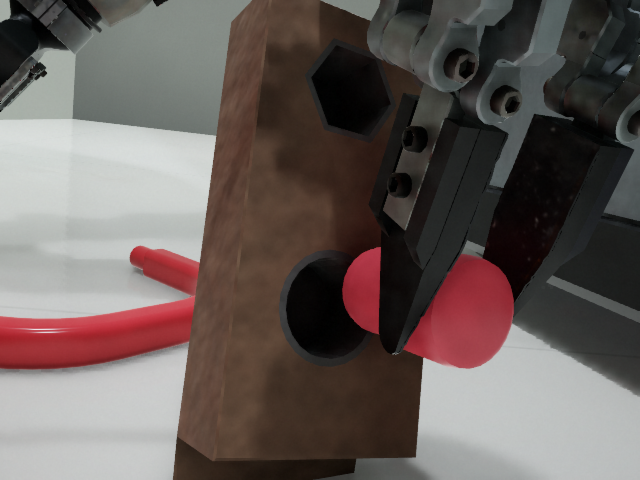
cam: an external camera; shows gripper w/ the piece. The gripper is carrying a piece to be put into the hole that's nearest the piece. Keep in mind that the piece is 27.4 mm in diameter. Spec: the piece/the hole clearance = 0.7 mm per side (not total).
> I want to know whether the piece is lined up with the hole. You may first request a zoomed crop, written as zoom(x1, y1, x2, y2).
zoom(220, 180, 520, 480)
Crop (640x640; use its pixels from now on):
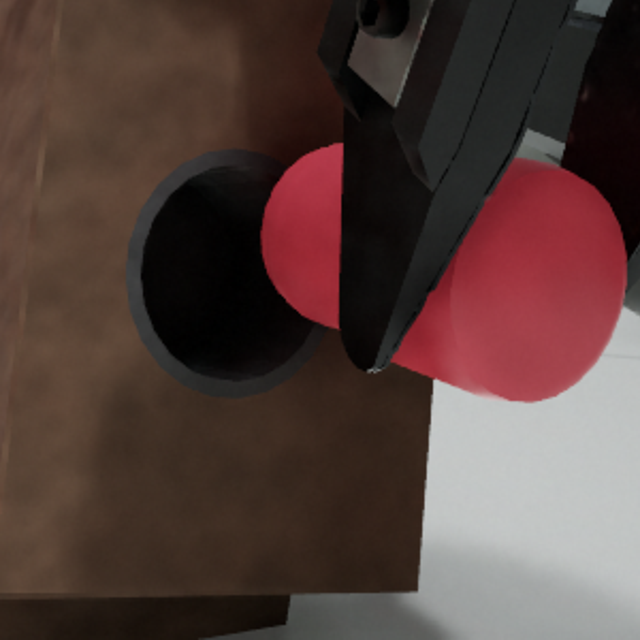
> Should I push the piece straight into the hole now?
No. Tilt the piece's back end 9 degrees toward the top of the picture, pivoting on its leading end. Shift the piece 5.8 mm toward the bottom of the picture and 13.5 mm toward the viewer. Then push it straight in.
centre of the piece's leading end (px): [334, 230]
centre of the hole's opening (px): [237, 272]
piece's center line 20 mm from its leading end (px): [425, 255]
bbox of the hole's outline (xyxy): [140, 164, 326, 381]
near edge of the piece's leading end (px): [261, 229]
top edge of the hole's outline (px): [238, 164]
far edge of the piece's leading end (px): [402, 232]
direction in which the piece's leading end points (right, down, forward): [-0.49, -0.08, 0.87]
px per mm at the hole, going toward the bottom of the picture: 7.5
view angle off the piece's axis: 36 degrees
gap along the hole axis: 3.3 mm
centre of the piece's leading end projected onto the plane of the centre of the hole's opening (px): [320, 230]
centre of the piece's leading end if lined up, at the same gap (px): [250, 273]
